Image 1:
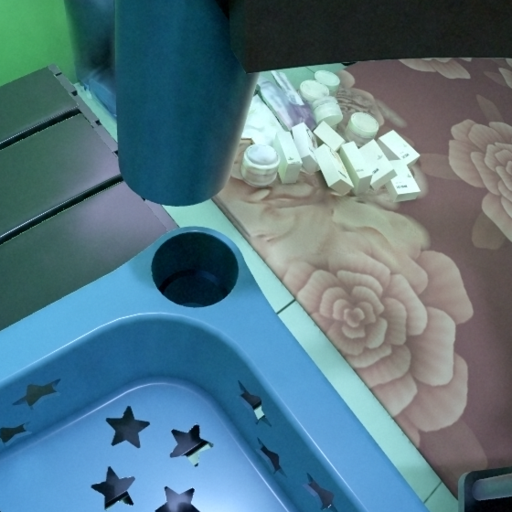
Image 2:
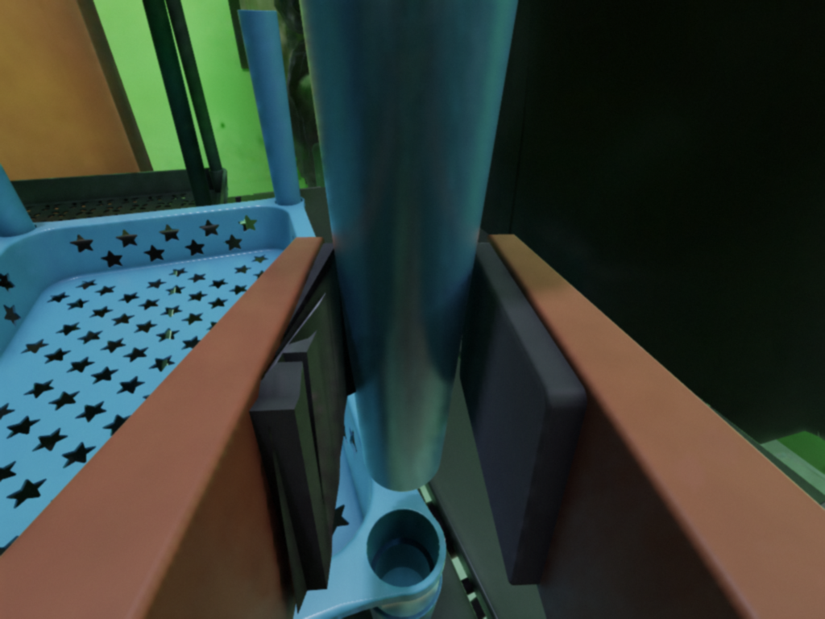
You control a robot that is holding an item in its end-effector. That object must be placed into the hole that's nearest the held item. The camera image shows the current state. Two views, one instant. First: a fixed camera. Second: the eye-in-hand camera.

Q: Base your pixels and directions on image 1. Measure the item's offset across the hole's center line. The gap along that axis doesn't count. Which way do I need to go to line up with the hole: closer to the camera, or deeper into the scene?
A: Deeper into the scene.

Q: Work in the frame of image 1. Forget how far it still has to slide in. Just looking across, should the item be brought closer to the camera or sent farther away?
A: farther away

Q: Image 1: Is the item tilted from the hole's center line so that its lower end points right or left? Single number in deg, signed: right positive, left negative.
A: -4

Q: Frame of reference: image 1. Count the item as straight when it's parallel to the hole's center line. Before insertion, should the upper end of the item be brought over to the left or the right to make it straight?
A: left
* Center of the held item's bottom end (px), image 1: (174, 167)
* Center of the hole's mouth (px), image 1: (195, 267)
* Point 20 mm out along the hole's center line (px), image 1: (199, 212)
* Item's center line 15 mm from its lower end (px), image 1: (184, 89)
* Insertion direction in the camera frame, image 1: [-0.09, 0.52, 0.85]
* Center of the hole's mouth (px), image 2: (403, 544)
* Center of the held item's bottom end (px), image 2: (402, 456)
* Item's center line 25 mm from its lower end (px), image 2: (403, 386)
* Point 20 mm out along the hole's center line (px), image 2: (403, 506)
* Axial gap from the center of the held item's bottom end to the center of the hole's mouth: 33.4 mm
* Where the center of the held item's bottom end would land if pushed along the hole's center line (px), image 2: (401, 527)
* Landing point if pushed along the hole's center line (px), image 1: (174, 273)
